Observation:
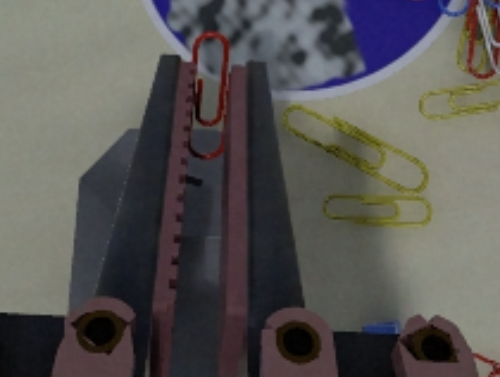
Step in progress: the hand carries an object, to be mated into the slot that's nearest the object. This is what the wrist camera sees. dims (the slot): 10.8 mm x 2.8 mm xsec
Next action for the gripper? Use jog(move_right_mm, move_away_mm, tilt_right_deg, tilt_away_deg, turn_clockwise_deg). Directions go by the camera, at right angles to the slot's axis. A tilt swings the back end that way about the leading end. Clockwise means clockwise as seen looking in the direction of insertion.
jog(-4.5, 11.5, 3, 8, 23)

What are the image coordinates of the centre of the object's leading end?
(204, 158)

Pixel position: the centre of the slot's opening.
(182, 177)

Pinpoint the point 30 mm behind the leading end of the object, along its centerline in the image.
(214, 47)

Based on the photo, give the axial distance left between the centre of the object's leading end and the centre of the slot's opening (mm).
14.0 mm

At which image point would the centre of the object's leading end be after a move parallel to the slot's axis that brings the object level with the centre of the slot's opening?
(196, 210)
